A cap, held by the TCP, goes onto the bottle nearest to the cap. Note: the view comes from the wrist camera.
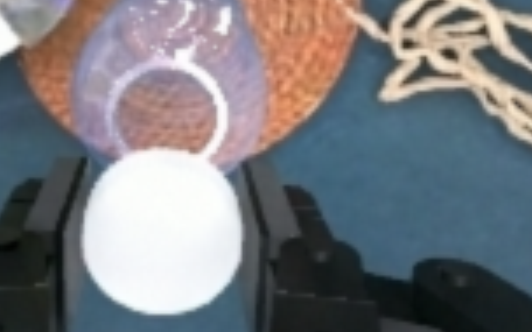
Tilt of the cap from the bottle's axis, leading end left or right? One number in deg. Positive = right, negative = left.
-2
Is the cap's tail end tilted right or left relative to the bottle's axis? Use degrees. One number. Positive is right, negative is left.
+2
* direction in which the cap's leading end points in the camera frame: [0.01, -0.26, 0.97]
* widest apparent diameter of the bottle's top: 125 px
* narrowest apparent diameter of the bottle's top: 117 px
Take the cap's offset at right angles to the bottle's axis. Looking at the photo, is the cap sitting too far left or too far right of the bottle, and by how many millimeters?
Too far right, 1.7 mm
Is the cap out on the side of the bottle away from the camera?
Yes
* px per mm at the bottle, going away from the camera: 3.8
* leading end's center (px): (162, 220)
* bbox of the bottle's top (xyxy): [104, 57, 228, 175]
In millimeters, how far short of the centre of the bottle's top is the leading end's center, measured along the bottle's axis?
Unclear from this far: roughly 21 to 41 mm. A closer look would help.
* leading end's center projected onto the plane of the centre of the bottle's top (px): (169, 155)
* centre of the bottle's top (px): (166, 117)
